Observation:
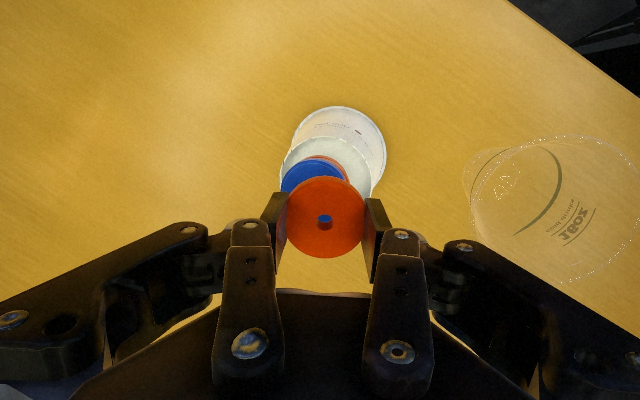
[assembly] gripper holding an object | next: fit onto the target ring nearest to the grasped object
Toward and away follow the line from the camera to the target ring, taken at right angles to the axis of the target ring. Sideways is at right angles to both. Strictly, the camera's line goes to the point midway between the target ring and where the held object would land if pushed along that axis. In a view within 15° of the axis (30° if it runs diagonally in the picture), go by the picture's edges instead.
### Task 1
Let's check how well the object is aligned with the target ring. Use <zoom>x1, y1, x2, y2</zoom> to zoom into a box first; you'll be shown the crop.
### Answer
<zoom>270, 80, 460, 270</zoom>
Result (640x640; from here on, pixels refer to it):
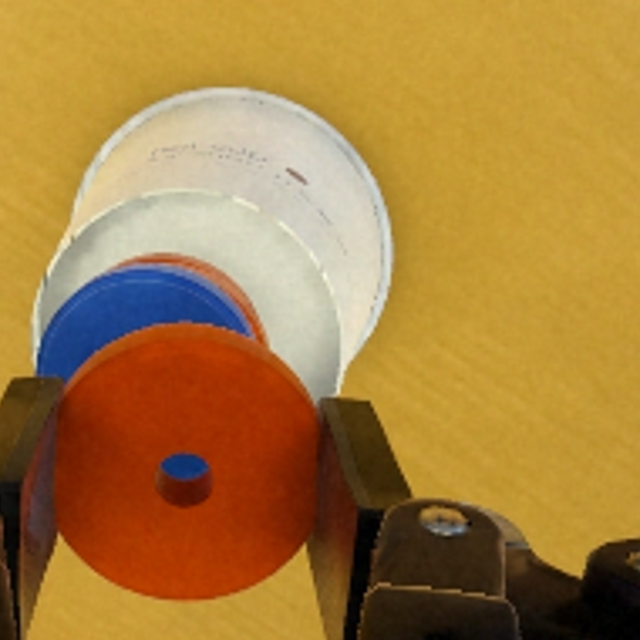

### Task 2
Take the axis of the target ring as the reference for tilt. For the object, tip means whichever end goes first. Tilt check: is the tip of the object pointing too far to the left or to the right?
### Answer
left

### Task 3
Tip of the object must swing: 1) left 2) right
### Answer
2

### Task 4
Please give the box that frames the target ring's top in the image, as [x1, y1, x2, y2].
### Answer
[34, 274, 257, 491]

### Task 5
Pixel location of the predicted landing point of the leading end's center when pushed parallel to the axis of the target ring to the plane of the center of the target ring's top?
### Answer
x=206, y=388

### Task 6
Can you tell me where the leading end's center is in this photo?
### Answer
x=185, y=450

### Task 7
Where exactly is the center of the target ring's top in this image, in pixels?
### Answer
x=144, y=385

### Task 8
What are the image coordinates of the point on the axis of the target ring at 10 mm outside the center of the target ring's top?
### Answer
x=135, y=402

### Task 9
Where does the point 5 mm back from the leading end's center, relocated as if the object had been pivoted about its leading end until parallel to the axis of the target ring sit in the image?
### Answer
x=181, y=462

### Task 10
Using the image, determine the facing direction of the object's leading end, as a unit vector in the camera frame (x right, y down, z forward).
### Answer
[0.03, -0.36, 0.93]

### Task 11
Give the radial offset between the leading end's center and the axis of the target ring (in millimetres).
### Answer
10.1
